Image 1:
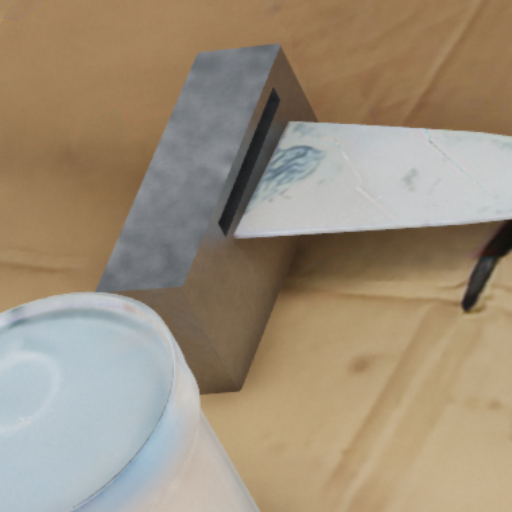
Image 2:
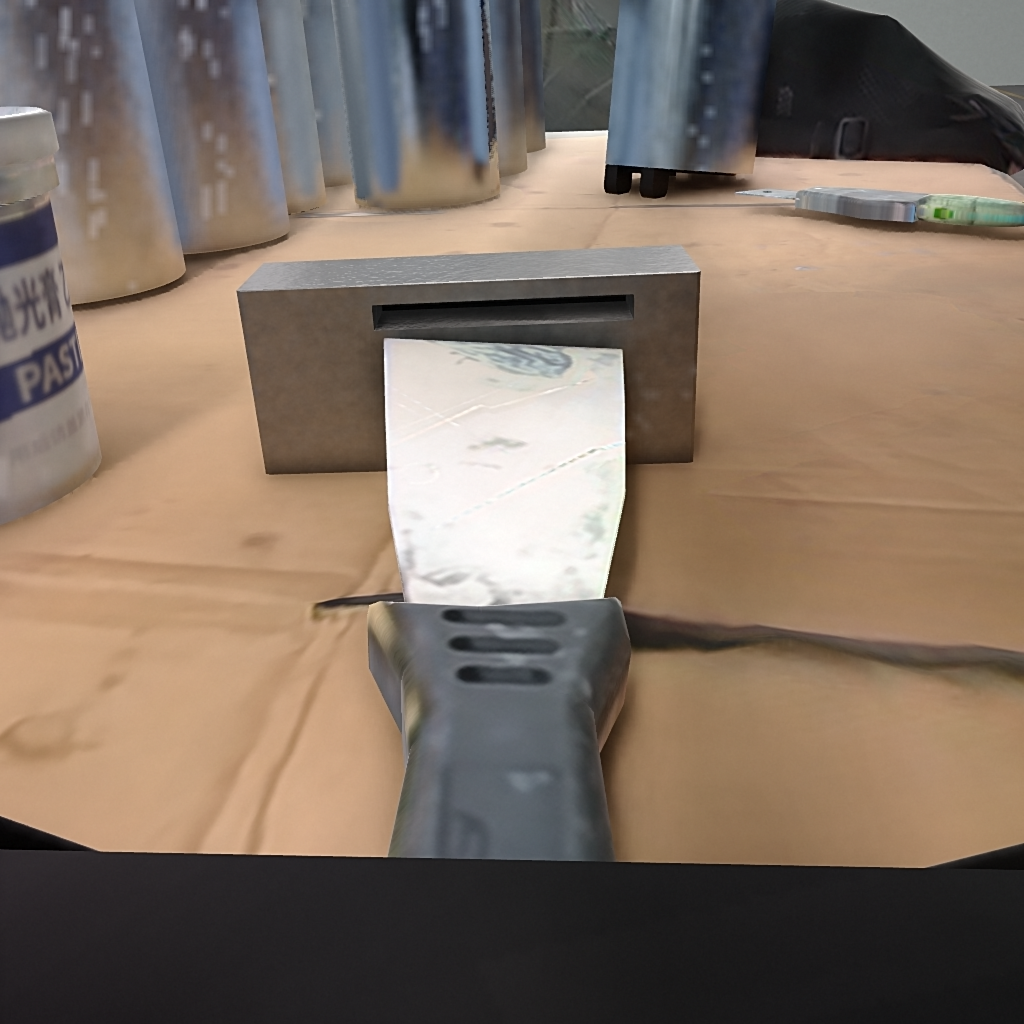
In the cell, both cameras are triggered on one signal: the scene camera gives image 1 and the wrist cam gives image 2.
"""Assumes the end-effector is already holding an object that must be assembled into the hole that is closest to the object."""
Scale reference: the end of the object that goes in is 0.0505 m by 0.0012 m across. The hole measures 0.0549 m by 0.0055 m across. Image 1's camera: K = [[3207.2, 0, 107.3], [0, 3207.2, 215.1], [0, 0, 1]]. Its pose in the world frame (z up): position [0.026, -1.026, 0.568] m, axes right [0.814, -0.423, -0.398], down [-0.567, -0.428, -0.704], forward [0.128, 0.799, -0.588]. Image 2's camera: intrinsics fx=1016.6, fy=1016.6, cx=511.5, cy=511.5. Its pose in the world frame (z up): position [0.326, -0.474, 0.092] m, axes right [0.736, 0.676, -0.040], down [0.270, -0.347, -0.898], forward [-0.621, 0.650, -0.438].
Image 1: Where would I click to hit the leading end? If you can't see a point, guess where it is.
x=261, y=178
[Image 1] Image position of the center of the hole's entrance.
x=249, y=160
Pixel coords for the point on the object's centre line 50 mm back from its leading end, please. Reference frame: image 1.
x=430, y=179
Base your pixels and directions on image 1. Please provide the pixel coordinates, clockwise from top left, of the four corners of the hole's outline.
x=273, y=86, x=280, y=100, x=225, y=237, x=218, y=223
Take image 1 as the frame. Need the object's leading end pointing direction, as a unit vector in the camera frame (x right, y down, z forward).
[-0.90, -0.01, 0.43]
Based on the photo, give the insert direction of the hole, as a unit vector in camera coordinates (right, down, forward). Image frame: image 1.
[-0.86, 0.07, 0.50]
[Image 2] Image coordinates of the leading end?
x=503, y=345
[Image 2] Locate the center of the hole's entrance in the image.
x=503, y=312
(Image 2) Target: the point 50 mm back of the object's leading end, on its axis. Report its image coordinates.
x=502, y=462
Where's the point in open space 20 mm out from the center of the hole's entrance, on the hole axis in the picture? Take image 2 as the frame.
x=503, y=339
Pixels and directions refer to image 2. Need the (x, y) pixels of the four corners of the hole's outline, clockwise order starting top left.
x=371, y=305, x=634, y=294, x=633, y=320, x=374, y=331
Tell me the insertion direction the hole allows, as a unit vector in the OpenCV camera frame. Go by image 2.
[-0.01, -0.44, 0.90]
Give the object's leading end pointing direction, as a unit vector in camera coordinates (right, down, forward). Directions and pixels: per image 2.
[0.00, -0.54, 0.84]
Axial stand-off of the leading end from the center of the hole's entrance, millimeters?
0.9 mm
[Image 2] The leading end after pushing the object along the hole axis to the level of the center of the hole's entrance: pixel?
x=503, y=344
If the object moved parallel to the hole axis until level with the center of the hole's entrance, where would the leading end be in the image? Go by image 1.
x=258, y=178
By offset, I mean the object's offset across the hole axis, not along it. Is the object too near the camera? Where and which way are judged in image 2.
No
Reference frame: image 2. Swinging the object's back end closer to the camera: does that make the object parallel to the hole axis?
yes
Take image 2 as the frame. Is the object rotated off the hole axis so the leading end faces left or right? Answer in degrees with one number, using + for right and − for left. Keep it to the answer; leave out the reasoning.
0
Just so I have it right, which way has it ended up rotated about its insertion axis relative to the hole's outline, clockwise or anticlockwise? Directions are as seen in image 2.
Clockwise
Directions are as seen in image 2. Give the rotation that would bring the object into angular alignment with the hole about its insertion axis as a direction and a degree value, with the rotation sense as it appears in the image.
anticlockwise 5 deg
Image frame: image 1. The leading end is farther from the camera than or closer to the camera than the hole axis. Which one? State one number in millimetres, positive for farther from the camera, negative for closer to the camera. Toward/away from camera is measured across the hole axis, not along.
+4.4
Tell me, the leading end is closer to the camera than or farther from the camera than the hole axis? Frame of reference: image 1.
farther
